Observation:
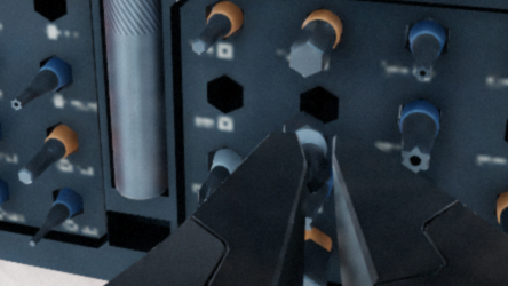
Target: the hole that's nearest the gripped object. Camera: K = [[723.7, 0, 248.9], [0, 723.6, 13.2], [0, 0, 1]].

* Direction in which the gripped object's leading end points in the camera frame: [0.01, -0.11, 0.99]
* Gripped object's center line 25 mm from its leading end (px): (314, 183)

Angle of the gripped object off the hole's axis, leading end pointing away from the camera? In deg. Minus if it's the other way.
17

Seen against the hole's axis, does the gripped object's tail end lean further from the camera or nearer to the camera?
Nearer
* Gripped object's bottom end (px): (302, 131)
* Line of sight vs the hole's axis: 28 degrees
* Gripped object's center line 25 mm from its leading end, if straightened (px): (265, 219)
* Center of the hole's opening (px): (319, 106)

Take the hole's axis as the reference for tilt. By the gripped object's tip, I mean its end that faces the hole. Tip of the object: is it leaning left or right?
Left.

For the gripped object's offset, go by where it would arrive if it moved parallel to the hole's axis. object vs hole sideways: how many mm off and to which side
1 mm, left

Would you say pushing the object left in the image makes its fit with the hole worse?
Yes

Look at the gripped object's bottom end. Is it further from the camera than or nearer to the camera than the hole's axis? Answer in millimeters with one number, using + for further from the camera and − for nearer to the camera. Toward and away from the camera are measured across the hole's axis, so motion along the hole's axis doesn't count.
-2
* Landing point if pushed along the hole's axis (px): (317, 96)
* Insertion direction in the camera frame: [0.27, -0.32, 0.91]
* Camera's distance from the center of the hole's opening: 13.3 cm

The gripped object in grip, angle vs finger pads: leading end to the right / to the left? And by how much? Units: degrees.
Left, 1 degree
